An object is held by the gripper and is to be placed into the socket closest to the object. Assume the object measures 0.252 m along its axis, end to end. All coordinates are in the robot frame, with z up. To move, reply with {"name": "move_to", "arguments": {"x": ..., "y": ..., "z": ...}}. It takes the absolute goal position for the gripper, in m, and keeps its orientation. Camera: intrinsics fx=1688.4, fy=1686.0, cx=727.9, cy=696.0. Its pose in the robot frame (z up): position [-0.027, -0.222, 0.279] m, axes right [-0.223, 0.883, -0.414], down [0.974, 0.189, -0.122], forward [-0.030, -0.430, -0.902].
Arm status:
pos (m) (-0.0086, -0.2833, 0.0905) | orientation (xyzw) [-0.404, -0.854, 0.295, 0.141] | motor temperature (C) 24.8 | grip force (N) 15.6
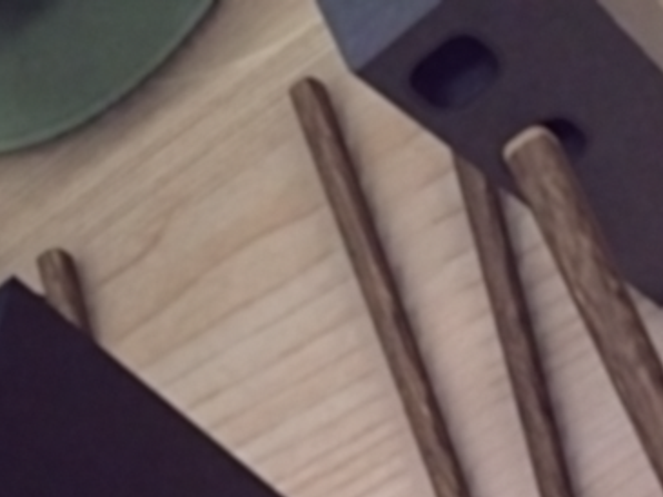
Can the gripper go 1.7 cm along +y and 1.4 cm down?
{"name": "move_to", "arguments": {"x": -0.0086, "y": -0.2663, "z": 0.0765}}
